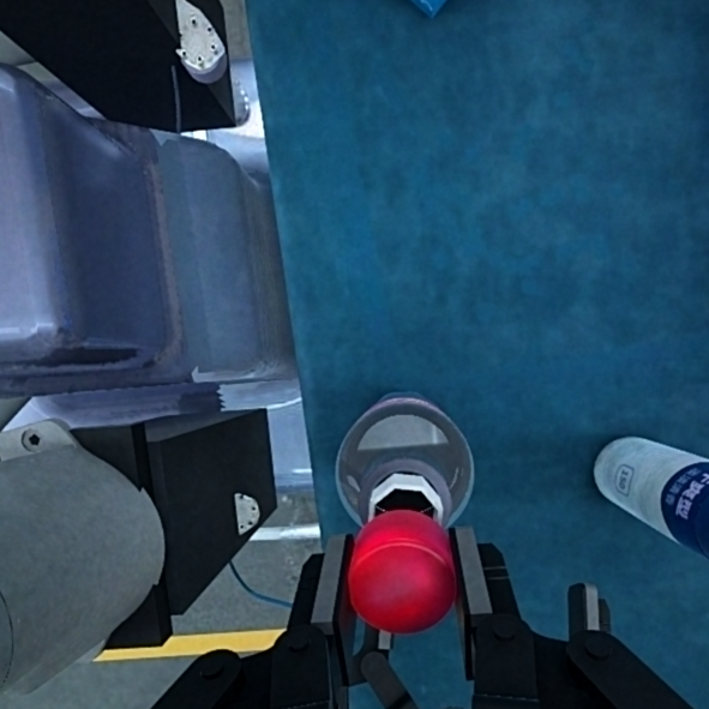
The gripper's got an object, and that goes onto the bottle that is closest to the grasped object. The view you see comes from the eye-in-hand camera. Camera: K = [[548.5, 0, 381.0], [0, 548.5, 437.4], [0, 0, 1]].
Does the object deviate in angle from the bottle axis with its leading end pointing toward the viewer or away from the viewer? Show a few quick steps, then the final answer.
If it were straight, the object would be seen about 20° from end-on
It's seen about 27° from end-on
Its rear end leans 27 - 20 = 7° away from the viewer, so its leading end points toward the viewer
=> toward

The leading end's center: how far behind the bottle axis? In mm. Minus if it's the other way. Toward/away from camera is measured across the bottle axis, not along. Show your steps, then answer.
Leading end at [402, 555], bottle at [404, 520]
Gap along the axis ≈ 6.9 mm
Pushed straight on, it lands at [403, 548]
Its miss has a component of 27.5 px away from the viewer
Scale that way ≈ 3.09 px/mm
Offset = 27.5 / 3.09 = 8.9 mm
=> +8.9
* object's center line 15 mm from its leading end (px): [402, 581]
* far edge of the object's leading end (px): [403, 599]
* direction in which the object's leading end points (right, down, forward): [0.05, -0.26, 0.96]
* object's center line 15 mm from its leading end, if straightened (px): [402, 574]
